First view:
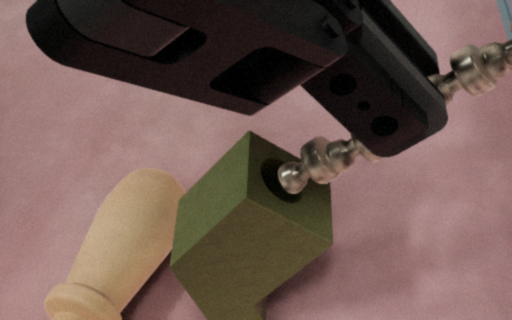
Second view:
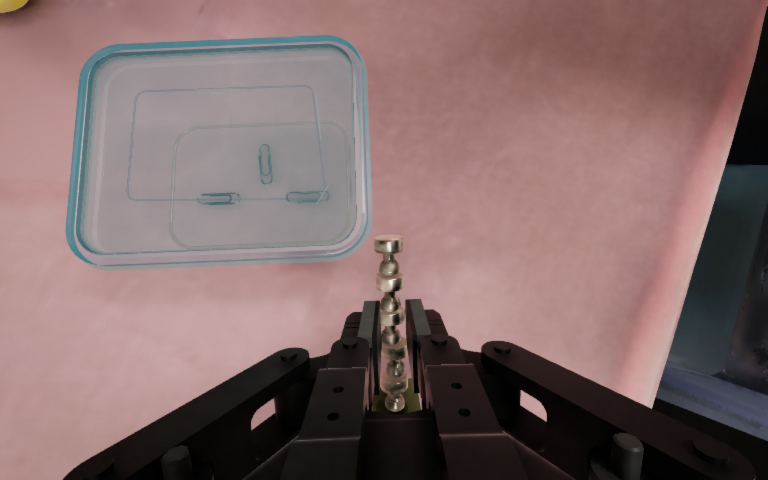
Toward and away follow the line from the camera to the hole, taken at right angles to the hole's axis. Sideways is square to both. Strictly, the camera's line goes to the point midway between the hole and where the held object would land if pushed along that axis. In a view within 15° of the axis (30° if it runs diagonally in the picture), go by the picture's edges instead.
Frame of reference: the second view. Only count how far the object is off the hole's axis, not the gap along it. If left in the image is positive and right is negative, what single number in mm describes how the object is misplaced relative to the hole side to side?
-1.8 mm
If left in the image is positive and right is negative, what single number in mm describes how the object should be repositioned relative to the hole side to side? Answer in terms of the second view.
+1.8 mm
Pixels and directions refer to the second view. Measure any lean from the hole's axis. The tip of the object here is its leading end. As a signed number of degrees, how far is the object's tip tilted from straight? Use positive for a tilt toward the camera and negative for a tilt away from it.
+12°
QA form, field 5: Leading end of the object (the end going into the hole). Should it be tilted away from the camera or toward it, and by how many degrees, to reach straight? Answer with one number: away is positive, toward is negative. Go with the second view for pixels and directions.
12°
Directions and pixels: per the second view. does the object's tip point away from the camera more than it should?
no
